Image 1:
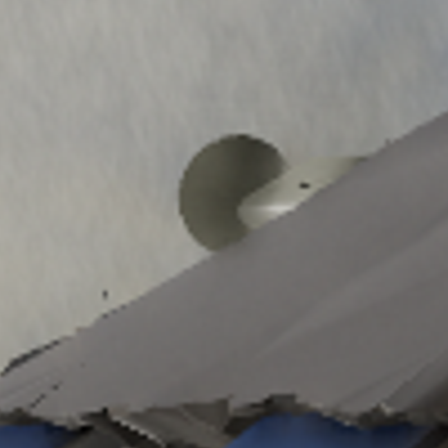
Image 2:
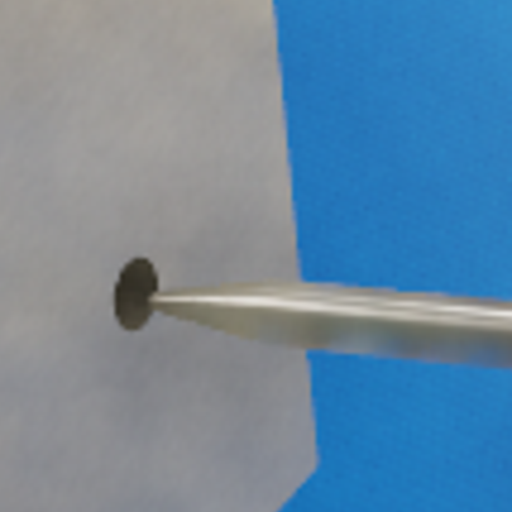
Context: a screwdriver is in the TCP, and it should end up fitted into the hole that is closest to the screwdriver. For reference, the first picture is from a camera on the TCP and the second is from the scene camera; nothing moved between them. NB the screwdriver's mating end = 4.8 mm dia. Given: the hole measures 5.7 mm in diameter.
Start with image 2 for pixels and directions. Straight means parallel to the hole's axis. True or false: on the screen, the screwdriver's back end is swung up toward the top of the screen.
True

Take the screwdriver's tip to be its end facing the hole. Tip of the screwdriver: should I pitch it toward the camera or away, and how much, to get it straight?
Away, 11°
